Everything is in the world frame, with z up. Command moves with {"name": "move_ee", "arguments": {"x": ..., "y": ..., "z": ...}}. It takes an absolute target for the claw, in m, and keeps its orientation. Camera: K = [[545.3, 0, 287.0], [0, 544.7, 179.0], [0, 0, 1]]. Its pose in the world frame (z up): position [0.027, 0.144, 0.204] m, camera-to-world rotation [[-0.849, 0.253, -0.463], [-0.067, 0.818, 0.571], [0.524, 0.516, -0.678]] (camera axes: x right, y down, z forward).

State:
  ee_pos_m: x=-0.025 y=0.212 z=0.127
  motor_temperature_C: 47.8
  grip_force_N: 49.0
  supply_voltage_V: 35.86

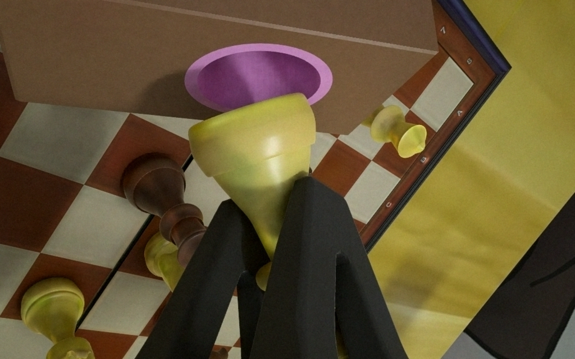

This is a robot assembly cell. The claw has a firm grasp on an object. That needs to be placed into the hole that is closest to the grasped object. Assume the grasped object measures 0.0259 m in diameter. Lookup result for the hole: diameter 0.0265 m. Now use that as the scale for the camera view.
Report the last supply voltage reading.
35.86 V
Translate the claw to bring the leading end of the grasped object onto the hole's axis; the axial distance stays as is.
{"name": "move_ee", "arguments": {"x": -0.029, "y": 0.215, "z": 0.126}}
